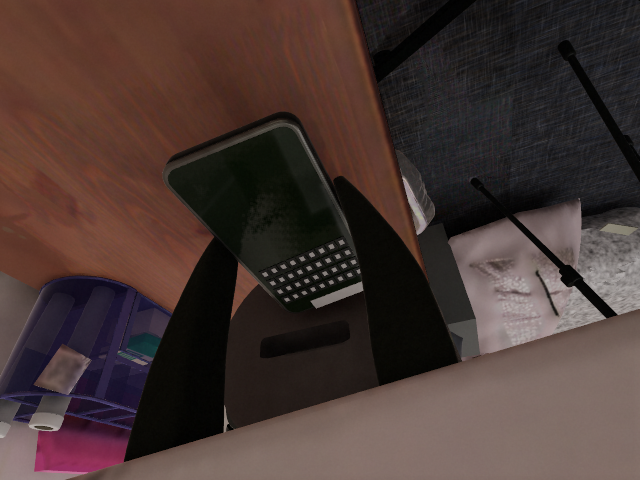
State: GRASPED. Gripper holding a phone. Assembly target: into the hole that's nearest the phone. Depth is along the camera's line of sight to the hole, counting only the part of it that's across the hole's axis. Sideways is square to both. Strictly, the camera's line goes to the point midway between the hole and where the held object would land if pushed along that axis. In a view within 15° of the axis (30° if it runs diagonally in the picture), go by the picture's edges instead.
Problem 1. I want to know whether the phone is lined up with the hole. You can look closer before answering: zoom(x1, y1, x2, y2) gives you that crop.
zoom(90, 70, 450, 430)
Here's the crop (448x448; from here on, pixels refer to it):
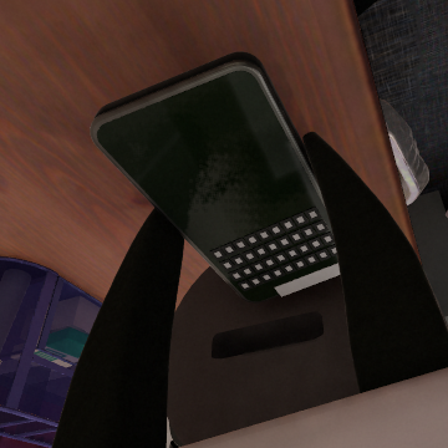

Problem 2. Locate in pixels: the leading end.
(304, 279)

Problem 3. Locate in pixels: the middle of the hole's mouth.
(265, 335)

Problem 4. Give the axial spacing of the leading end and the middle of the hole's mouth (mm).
18.5

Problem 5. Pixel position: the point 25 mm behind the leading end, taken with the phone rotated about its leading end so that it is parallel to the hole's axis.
(283, 251)

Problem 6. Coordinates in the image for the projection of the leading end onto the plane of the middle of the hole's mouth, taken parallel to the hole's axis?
(318, 297)

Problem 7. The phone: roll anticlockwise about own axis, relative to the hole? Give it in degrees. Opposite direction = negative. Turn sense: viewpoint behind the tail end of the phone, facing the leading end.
6

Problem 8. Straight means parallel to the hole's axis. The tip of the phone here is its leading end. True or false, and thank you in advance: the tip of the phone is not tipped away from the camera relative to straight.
True
